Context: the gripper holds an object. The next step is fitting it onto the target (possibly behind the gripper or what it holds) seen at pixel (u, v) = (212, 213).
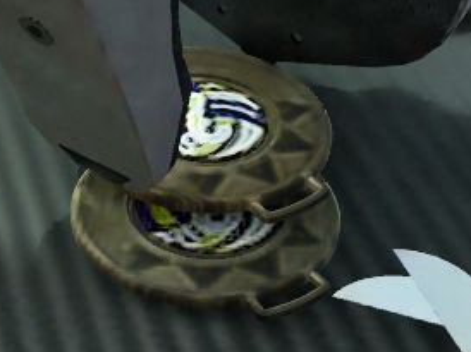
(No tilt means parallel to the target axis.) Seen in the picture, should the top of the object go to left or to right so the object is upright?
left
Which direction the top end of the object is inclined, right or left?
It is inclined to the right.
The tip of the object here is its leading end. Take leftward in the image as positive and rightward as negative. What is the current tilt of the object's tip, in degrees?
2°
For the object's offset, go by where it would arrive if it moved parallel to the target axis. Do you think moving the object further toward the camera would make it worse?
No
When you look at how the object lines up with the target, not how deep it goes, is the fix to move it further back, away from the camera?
No
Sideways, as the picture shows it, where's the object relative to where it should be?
Too far left
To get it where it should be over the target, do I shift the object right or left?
right
